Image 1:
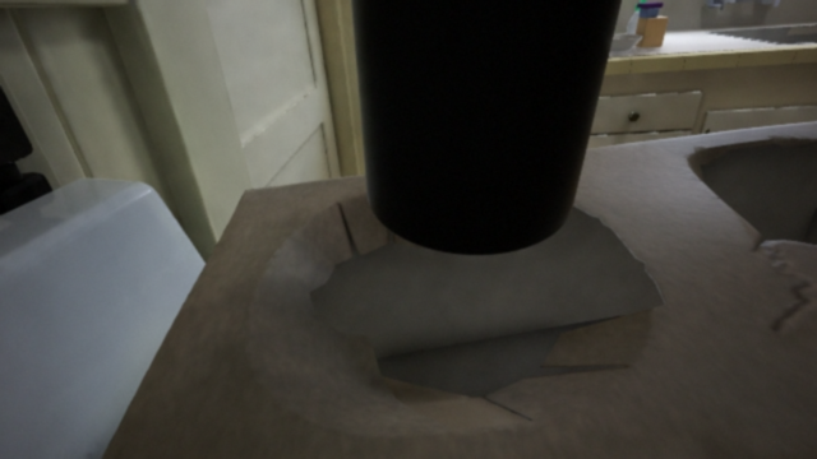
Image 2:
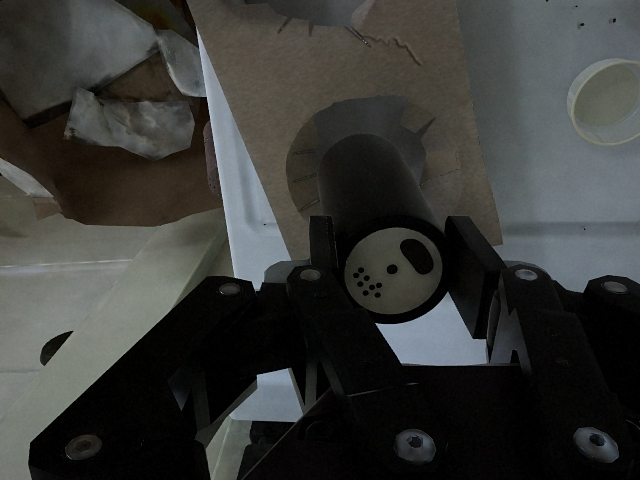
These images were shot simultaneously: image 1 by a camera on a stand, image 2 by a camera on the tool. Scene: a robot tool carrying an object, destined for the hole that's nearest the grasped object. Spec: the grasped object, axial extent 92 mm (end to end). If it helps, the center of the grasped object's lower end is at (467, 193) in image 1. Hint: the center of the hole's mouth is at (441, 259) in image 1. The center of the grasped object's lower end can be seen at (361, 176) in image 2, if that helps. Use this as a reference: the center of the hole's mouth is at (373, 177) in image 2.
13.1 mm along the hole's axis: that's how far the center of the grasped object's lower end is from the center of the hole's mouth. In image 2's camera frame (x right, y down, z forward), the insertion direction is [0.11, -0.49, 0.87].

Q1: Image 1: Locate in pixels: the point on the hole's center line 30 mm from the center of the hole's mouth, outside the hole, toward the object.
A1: (434, 117)
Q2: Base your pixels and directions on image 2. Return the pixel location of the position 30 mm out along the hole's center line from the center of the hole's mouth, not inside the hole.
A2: (371, 204)
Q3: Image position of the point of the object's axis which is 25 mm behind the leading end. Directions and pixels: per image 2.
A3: (368, 196)
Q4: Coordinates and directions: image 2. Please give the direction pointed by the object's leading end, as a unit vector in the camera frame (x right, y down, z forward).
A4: [-0.03, -0.42, 0.91]
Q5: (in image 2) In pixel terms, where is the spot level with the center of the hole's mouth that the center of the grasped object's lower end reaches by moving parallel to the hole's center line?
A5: (363, 166)
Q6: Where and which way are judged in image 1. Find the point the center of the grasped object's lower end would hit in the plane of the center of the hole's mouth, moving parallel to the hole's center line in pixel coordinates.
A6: (467, 247)
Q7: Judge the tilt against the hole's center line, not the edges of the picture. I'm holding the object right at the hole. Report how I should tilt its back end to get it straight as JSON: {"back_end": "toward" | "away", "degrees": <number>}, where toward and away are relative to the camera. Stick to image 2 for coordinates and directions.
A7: {"back_end": "away", "degrees": 5}
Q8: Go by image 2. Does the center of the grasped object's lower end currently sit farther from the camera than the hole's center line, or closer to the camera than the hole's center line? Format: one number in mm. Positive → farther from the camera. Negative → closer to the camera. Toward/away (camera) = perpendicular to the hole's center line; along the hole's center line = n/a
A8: -5.2
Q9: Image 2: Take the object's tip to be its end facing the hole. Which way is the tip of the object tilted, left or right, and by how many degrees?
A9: Left, 8 degrees
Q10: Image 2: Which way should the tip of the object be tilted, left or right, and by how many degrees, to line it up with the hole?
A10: Right, 8 degrees
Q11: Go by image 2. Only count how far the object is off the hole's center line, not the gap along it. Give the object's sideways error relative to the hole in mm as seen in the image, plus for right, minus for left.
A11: -5.2 mm
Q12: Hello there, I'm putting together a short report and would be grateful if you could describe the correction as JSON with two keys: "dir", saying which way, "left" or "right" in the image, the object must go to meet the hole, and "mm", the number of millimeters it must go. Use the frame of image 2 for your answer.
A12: {"dir": "right", "mm": 5.2}
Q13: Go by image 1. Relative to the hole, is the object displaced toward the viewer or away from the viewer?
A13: Away from the viewer
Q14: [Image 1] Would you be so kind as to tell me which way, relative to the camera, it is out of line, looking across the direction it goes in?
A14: Away from the camera
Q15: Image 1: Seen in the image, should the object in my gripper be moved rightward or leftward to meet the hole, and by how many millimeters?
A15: Leftward, 5.8 mm
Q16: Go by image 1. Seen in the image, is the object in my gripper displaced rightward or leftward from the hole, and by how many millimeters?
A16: Rightward, 5.8 mm
